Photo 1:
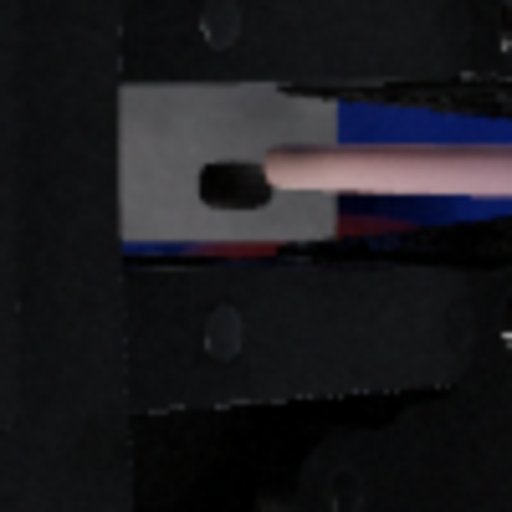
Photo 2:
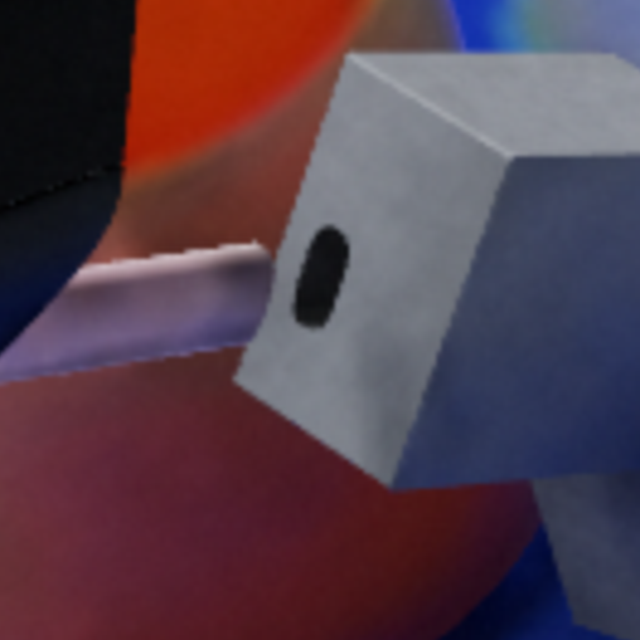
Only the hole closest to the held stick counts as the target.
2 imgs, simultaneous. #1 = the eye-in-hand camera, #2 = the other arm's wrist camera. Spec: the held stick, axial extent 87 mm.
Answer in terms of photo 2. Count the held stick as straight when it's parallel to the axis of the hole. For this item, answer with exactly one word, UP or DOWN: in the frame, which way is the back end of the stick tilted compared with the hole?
DOWN
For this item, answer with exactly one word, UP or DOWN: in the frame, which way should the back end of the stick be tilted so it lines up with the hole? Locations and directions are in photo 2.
UP
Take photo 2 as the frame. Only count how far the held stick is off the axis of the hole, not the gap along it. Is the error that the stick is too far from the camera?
No
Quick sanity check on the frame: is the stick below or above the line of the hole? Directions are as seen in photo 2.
Below
